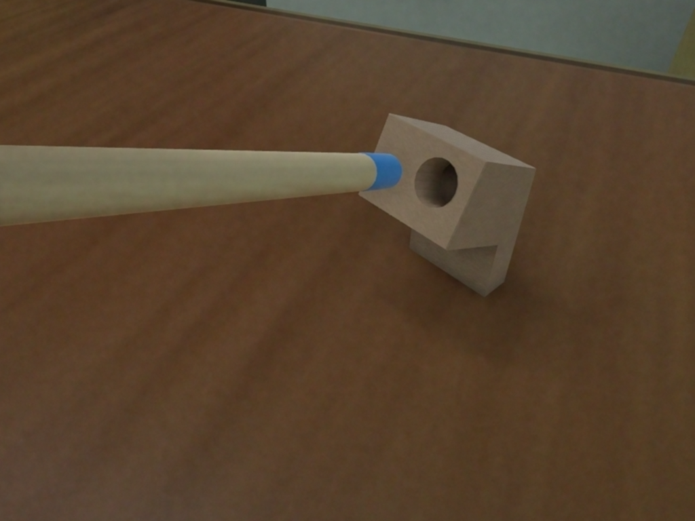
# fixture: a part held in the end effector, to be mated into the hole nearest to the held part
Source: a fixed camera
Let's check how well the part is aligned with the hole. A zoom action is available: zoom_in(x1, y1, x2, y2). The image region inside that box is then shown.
zoom_in(260, 80, 540, 360)
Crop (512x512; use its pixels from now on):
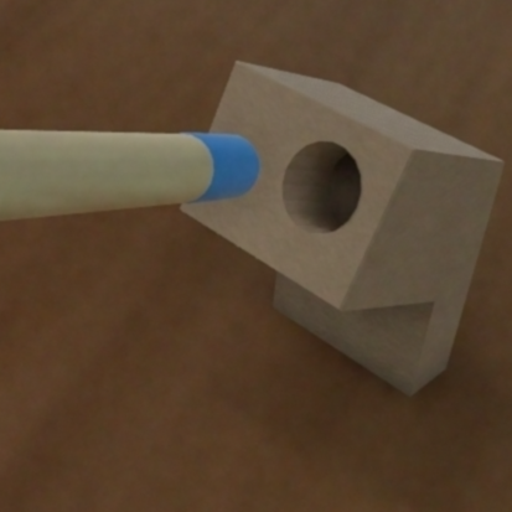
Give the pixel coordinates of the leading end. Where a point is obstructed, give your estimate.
x=238, y=166
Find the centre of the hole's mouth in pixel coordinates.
x=320, y=187
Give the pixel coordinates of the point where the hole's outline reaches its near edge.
x=361, y=191
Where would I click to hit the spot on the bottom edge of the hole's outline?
x=315, y=234
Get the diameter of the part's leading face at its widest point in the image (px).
57
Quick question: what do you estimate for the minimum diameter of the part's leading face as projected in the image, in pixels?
50
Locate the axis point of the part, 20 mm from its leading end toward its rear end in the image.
x=159, y=169
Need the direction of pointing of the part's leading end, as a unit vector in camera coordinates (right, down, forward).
[0.50, -0.16, 0.85]
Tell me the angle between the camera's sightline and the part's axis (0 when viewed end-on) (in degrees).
26
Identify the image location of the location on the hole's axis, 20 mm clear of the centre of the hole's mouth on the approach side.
x=238, y=182
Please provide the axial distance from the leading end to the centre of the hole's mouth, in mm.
23
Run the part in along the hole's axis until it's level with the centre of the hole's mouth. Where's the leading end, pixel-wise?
x=333, y=174
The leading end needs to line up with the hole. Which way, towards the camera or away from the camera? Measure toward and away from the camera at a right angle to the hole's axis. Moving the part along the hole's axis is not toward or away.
Away
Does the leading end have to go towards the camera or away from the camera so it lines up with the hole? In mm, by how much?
2 mm away
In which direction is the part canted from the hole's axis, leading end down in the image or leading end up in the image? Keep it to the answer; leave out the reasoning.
Up
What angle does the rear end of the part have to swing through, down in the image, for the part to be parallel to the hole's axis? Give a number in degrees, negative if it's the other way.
-3
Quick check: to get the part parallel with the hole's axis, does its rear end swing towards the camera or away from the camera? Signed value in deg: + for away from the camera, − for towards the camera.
11
